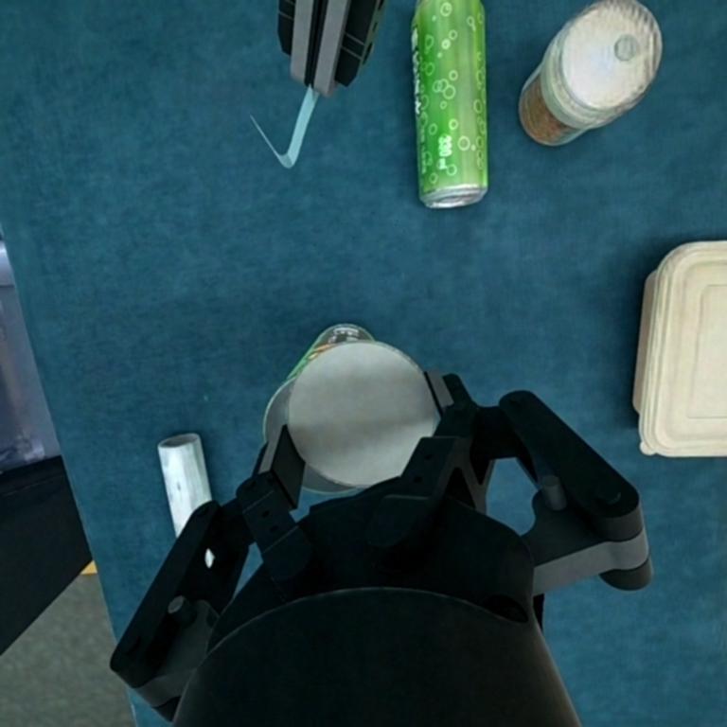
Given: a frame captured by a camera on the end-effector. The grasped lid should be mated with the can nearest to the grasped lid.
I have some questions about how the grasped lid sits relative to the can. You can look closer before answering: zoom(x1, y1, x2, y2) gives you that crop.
zoom(200, 140, 590, 530)
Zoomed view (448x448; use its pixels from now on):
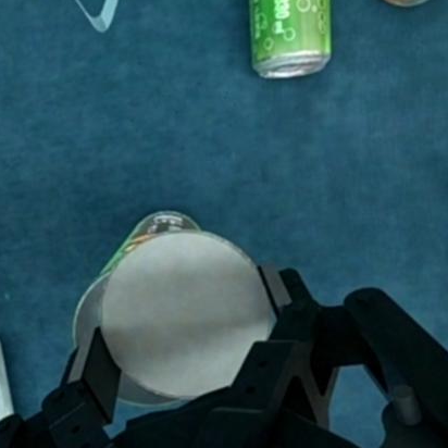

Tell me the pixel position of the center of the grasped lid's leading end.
x=185, y=312

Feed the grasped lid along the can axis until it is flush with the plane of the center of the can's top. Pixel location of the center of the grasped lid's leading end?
x=185, y=308

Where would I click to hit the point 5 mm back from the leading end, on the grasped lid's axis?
x=184, y=315

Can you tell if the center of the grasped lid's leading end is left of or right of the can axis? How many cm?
Right, 1.41 cm

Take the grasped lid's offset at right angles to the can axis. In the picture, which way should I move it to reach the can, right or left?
left

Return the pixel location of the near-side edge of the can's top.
x=157, y=259

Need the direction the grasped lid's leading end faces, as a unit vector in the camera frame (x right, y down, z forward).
[0.08, -0.14, 0.99]

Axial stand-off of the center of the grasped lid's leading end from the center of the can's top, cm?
0.59 cm

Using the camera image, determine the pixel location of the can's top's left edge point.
x=71, y=327

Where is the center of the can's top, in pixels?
x=149, y=336

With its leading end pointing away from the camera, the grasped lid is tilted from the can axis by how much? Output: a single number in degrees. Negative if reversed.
2

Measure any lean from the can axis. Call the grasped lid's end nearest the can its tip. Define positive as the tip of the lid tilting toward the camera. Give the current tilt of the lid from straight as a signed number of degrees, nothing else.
-2

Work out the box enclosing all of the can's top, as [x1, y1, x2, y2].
[71, 259, 227, 407]

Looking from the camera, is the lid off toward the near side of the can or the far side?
Near side

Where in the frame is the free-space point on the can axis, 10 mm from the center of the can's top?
x=147, y=344
